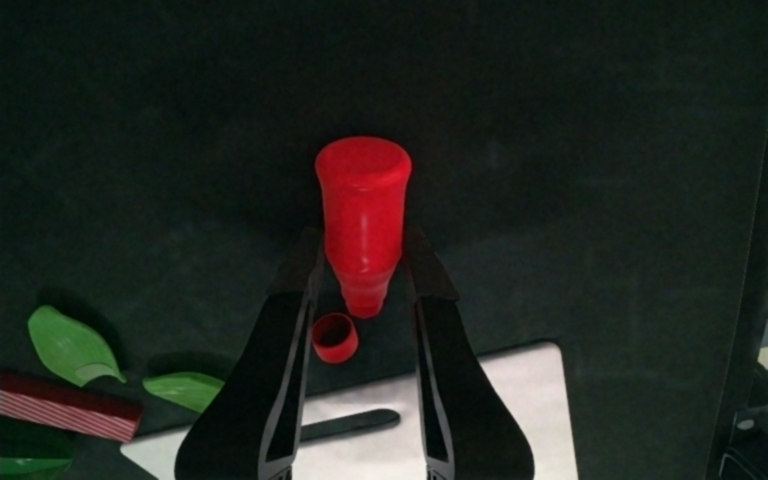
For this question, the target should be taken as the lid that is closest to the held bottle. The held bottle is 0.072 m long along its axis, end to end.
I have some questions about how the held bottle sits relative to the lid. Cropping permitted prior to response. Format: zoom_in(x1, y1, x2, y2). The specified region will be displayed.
zoom_in(250, 180, 460, 390)
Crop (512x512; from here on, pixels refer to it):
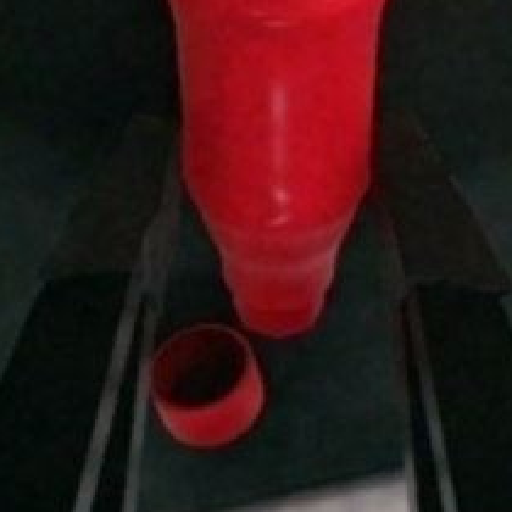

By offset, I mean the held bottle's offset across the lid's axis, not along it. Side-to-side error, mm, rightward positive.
17.1 mm

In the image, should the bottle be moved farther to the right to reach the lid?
No

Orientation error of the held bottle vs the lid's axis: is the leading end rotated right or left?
left

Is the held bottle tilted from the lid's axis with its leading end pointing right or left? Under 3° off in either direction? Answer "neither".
left
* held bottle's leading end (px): (278, 303)
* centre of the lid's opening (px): (199, 366)
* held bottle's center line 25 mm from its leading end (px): (278, 200)
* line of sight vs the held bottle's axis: 40°
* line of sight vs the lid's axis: 39°
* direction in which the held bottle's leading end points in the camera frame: [-0.03, 0.76, 0.65]
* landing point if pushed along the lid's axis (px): (292, 355)
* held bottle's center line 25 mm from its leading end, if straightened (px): (251, 203)
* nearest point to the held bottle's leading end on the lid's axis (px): (180, 315)
